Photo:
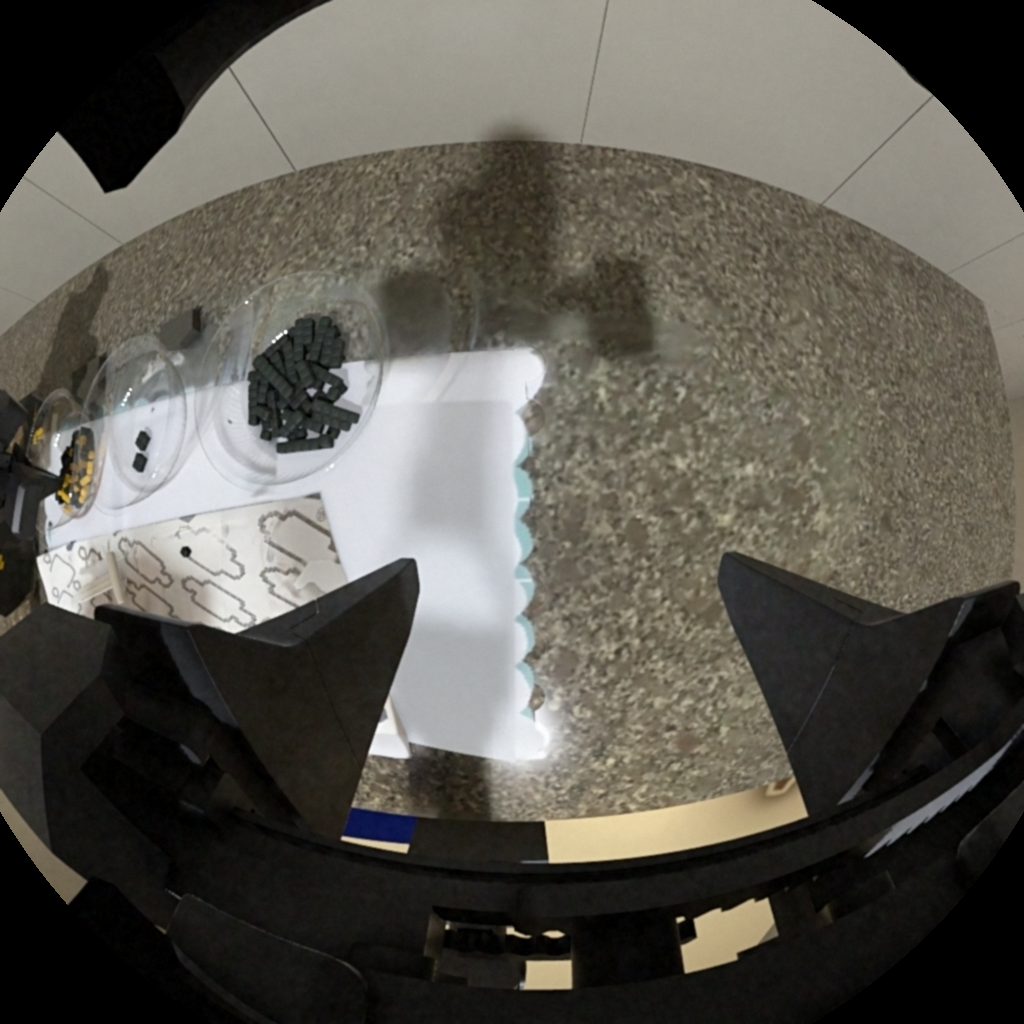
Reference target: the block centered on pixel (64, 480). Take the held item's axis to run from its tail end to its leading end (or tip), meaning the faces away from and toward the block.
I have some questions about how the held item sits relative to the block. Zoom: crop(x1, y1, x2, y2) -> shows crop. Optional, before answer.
crop(20, 430, 120, 530)
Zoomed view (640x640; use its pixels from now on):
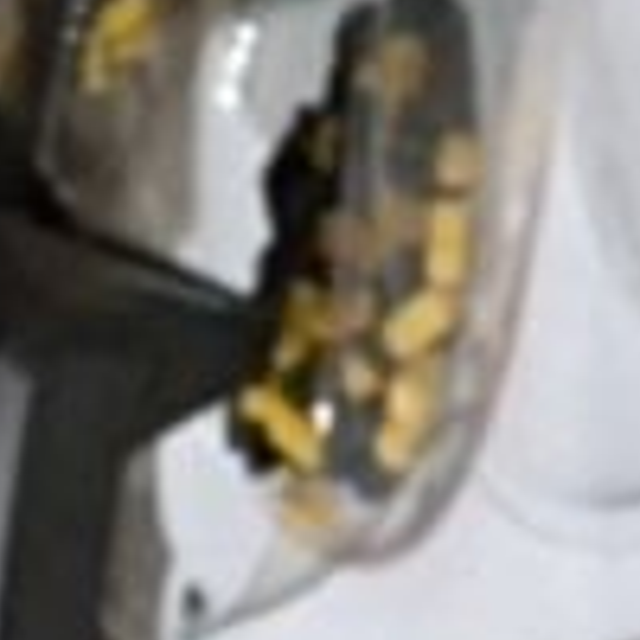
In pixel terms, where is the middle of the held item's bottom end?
[273, 331]
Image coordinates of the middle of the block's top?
[283, 325]
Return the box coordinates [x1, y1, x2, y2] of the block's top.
[271, 284, 296, 365]
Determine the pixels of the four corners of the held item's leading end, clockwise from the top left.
[284, 267], [295, 296], [262, 394], [251, 365]
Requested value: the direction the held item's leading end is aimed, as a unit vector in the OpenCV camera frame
[0.01, -0.02, 1.00]
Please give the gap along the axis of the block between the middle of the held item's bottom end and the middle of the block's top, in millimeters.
5.0
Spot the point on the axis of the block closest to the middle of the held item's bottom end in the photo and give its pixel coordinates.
[264, 323]
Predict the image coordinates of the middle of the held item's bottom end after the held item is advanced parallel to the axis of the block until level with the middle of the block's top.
[292, 332]
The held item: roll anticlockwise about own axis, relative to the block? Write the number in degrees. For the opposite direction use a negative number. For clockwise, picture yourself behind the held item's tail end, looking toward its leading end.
-17.3
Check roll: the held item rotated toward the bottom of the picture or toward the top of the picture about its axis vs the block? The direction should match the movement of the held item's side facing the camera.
down
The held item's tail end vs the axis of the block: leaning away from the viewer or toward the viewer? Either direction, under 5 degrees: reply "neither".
neither
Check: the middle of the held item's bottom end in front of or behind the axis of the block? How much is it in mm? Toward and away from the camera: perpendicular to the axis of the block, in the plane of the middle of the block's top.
Hard to tell from this view: probably between 13.0 mm in front and 1.0 mm behind. I'd look again from closer, or from another side.
